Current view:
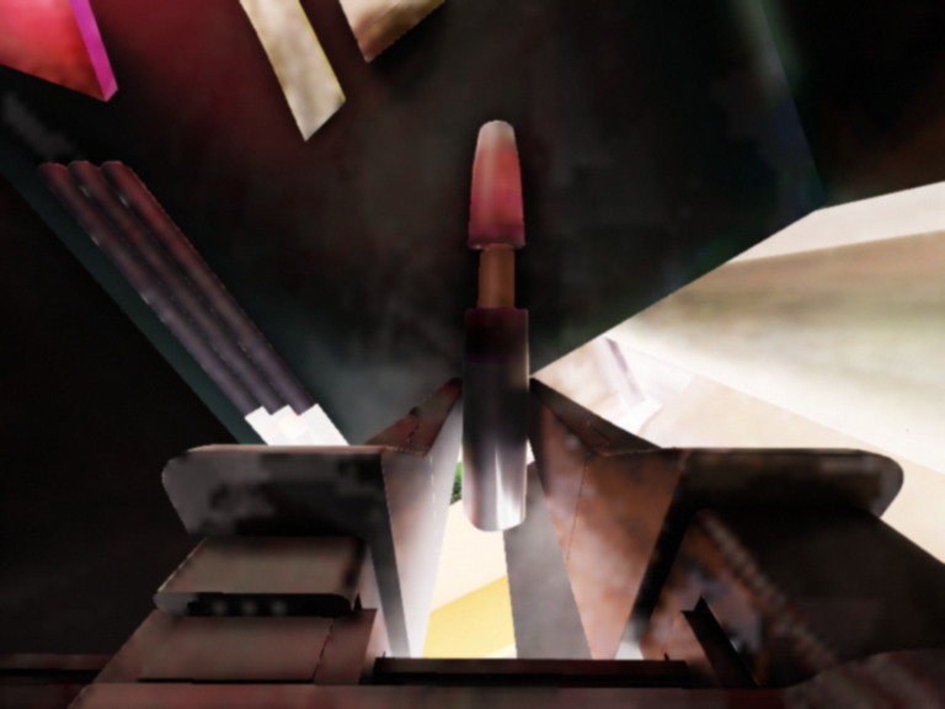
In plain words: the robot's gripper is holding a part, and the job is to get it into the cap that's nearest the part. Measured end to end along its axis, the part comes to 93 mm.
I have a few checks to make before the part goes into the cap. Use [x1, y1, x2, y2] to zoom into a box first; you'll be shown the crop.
[410, 210, 580, 380]
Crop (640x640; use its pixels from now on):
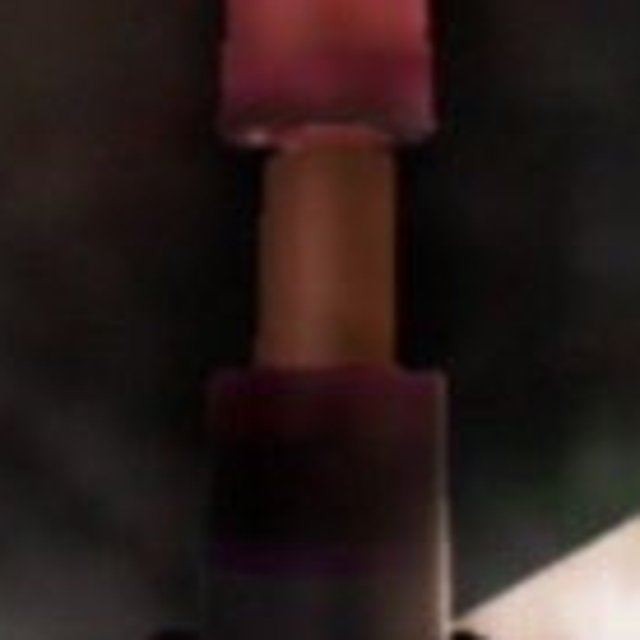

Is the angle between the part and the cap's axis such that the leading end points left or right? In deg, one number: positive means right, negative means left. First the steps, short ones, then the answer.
Leading end at (328, 157)
30 mm back along its center line: (324, 493)
If it were straight, that would be at (325, 488)
The difference has a component of 1.0 px left
At about 10.73 px/mm, that's 1.0 / 10.73 = 0.1 mm
Its rear end leans asin(0.1 / 30) = 0° that way
Answer: 0

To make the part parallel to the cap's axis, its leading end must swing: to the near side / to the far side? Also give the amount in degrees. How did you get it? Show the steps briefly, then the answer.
If it were straight, the part would be seen about 84° from end-on
It's seen about 75° from end-on
Its rear end leans 84 - 75 = 9° to the near side, so its leading end points to the far side
Answer: Near side, 9°

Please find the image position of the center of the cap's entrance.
(325, 139)

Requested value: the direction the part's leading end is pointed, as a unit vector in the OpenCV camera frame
[0.01, -1.00, -0.08]

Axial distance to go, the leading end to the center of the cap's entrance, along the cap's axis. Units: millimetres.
1.8 mm

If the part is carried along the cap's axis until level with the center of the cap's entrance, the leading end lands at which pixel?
(329, 136)

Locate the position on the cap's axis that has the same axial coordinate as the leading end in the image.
(325, 159)
